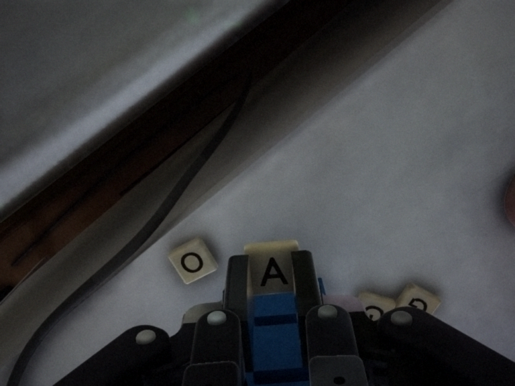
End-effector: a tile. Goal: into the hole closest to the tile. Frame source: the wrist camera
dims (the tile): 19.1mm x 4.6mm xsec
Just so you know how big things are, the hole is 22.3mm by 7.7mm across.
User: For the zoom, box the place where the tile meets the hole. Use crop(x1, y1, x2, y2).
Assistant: crop(180, 166, 400, 386)
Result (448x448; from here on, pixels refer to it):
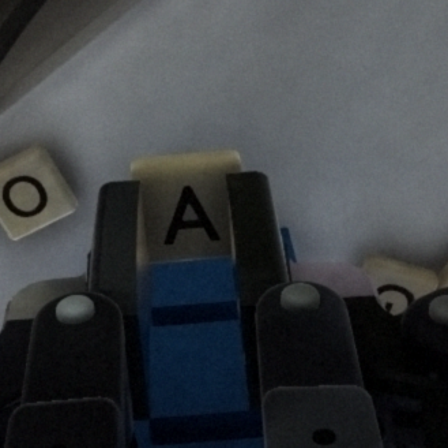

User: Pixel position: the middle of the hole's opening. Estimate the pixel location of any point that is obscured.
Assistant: [208, 427]

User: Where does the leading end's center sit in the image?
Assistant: [193, 256]

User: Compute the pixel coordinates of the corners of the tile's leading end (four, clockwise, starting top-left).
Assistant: [140, 254], [245, 245], [248, 258], [140, 267]

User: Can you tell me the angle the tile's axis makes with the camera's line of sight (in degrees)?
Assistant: 60 deg

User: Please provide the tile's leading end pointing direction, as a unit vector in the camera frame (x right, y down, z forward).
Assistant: [0.09, 0.95, 0.31]

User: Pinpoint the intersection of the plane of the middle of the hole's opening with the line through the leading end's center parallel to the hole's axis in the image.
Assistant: [208, 413]

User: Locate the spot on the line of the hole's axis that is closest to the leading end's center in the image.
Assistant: [193, 267]

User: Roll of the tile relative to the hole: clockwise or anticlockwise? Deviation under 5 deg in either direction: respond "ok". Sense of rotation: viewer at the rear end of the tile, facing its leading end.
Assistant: ok

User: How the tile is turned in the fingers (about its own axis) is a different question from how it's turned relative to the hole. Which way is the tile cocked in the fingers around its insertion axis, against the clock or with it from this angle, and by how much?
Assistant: Against the clock, 2°

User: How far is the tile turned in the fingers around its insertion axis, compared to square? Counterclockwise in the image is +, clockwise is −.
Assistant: 2°

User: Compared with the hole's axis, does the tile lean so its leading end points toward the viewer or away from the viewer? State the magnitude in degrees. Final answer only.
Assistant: 0 deg

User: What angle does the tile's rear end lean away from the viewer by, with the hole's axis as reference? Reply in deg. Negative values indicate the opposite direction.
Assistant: 0

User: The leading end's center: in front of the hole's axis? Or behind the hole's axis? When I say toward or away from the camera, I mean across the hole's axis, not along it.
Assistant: Behind
